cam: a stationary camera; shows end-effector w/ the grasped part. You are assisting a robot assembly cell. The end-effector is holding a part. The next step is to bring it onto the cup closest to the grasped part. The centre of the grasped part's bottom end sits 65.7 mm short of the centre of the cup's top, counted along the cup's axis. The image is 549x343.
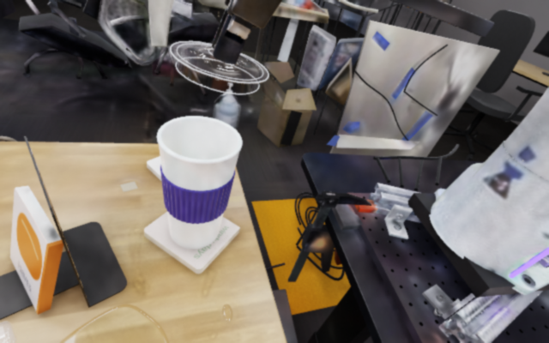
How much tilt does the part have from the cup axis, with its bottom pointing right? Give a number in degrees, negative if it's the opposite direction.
-5
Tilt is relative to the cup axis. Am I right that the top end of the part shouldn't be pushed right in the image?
Yes
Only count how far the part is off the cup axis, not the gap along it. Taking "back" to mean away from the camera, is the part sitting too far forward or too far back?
too far back
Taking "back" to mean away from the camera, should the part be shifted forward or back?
forward
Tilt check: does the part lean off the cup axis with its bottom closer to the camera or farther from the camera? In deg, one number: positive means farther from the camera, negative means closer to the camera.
-1
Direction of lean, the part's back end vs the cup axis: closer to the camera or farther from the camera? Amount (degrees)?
Farther, 1°
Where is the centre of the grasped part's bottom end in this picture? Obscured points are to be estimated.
(219, 75)
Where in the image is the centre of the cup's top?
(201, 136)
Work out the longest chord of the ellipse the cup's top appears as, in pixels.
86 px
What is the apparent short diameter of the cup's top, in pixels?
46 px
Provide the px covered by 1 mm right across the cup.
1.0
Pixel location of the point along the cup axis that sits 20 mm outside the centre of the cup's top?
(202, 120)
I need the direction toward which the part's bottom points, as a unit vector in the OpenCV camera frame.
[-0.30, 0.77, 0.57]
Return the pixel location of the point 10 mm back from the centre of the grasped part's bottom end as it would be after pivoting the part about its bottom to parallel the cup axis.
(220, 65)
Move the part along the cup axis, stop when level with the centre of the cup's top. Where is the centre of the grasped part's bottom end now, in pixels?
(213, 131)
